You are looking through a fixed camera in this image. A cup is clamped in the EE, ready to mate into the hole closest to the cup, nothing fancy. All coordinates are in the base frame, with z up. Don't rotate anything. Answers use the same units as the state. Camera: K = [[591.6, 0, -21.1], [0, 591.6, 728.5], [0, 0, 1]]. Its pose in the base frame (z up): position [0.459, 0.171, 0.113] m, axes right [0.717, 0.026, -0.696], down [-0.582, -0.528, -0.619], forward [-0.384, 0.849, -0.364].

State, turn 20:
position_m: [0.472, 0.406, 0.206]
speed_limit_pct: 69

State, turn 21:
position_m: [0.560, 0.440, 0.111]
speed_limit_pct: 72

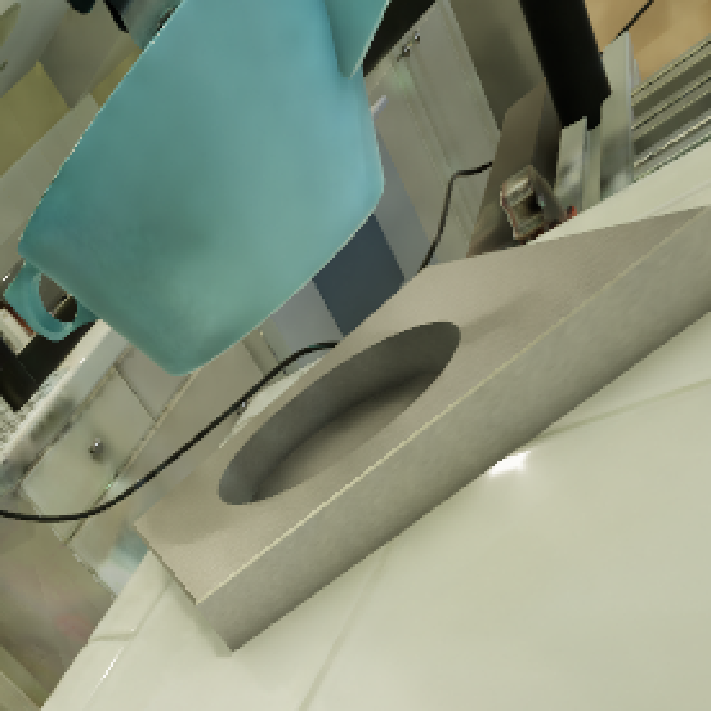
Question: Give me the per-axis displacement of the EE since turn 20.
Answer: [0.088, 0.034, -0.095]

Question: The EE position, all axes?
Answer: [0.560, 0.440, 0.111]
